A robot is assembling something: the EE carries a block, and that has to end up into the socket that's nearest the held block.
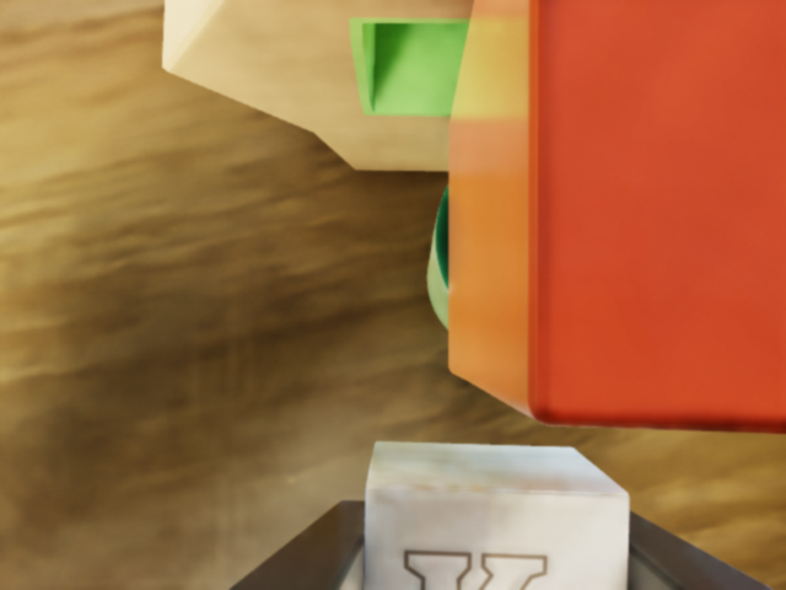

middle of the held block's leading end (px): (484, 462)
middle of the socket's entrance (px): (491, 76)
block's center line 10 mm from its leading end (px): (482, 539)
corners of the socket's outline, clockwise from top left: (358, 22), (656, 25), (588, 115), (371, 112)
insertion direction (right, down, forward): [0.02, -1.00, 0.08]
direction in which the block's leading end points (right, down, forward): [0.03, -1.00, 0.02]
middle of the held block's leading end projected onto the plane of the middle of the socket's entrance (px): (487, 98)
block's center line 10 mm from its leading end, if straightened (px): (483, 540)
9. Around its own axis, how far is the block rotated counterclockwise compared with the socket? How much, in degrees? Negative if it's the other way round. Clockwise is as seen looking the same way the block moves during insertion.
0
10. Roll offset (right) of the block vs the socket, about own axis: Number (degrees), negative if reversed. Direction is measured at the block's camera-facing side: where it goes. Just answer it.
0
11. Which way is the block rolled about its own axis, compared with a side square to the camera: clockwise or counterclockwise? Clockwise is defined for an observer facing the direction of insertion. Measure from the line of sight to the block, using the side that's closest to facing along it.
clockwise
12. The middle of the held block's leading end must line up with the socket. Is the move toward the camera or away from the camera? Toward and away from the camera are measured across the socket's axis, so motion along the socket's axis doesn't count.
toward
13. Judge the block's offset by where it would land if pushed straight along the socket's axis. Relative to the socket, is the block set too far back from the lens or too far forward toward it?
Too far back from the lens, 9 mm.
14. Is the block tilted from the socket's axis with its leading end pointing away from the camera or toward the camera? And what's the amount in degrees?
3° toward
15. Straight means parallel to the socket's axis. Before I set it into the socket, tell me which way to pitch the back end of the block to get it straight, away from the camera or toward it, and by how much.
Toward the camera by 3°
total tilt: 4°
